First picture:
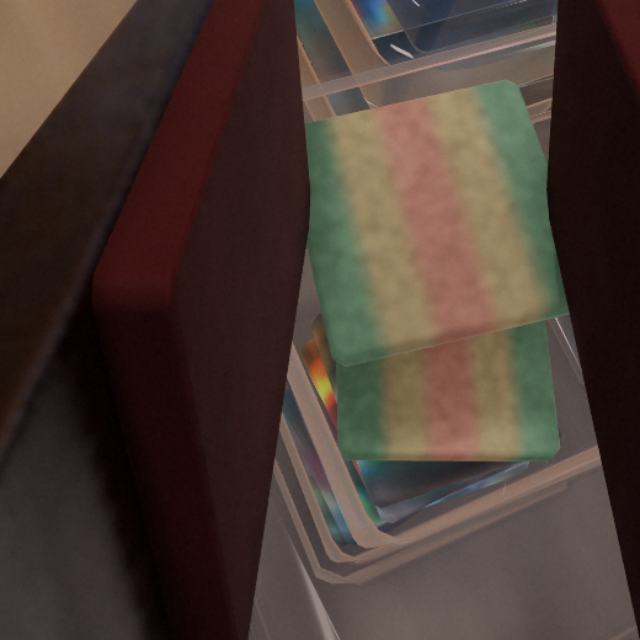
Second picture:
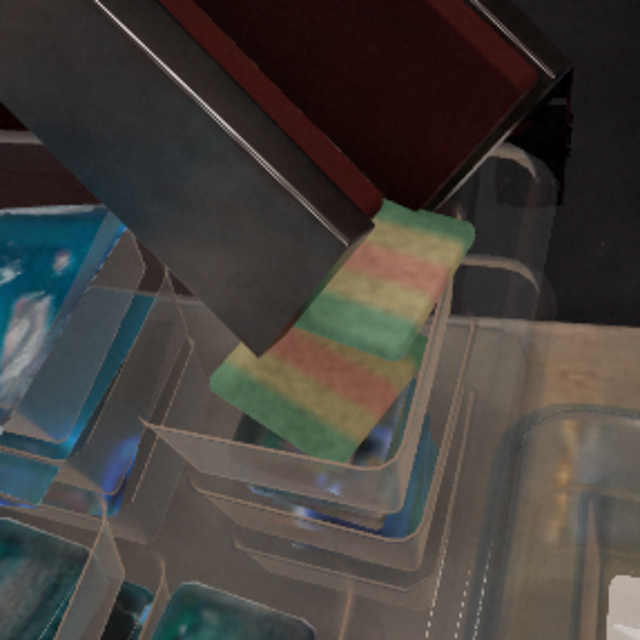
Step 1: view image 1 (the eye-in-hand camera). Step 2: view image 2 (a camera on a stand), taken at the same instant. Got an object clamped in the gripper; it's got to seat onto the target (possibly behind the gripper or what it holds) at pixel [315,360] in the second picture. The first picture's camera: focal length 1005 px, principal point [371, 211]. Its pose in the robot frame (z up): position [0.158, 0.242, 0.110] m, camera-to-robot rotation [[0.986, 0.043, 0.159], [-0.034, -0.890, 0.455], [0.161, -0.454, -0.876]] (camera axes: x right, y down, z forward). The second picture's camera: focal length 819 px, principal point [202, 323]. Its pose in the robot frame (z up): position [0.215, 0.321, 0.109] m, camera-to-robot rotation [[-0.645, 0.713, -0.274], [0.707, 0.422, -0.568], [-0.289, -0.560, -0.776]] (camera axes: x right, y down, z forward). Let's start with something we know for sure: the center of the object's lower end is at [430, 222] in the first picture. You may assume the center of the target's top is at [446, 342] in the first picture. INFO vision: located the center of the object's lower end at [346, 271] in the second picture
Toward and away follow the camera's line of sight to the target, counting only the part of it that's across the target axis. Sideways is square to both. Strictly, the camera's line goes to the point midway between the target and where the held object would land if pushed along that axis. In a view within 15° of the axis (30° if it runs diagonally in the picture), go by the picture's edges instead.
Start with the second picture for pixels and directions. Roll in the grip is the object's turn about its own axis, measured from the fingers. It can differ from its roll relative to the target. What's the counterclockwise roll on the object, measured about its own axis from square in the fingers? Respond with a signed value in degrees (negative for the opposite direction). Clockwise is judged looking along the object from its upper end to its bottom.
13

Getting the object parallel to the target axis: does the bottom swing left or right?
right

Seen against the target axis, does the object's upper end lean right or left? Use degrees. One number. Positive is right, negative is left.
10

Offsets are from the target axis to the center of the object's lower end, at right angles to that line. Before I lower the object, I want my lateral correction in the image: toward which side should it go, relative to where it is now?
The left.

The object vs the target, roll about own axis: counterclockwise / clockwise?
counterclockwise

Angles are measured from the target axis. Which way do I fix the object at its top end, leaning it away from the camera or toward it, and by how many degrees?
Toward the camera, 6°
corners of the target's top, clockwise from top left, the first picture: [335, 235], [539, 243], [565, 456], [339, 455]
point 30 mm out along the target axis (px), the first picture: [544, 195]
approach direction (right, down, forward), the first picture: [-0.16, 0.45, 0.88]
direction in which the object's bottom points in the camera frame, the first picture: [0.04, 0.48, 0.88]
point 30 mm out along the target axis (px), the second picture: [260, 201]
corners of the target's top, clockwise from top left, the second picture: [299, 270], [435, 338], [333, 466], [202, 380]
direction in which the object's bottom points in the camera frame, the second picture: [0.13, 0.68, 0.72]
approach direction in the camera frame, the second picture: [0.29, 0.56, 0.78]
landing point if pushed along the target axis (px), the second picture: [366, 348]
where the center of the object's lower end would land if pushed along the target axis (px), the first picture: [395, 296]
